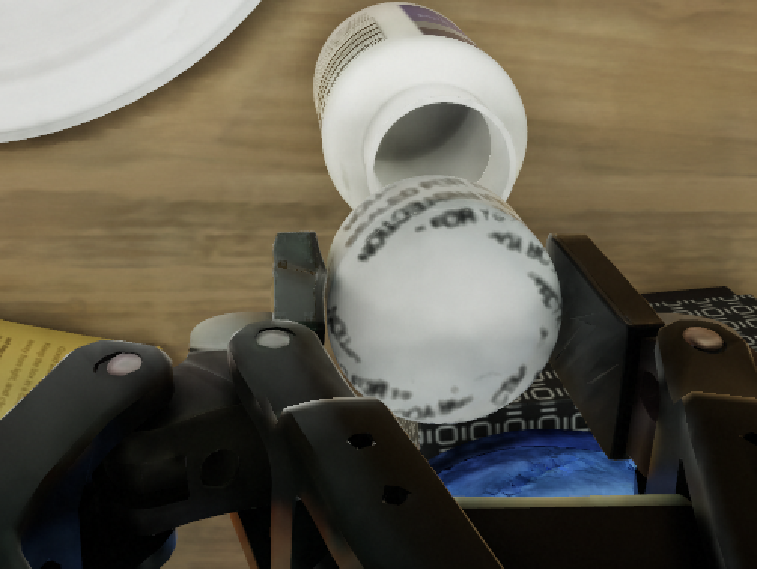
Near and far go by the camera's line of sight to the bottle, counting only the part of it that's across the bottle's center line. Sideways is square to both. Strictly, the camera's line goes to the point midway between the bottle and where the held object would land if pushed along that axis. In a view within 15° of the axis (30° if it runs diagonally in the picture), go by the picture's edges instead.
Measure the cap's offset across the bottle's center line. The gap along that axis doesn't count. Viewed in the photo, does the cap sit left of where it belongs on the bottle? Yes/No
Yes
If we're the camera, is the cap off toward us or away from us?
away from us
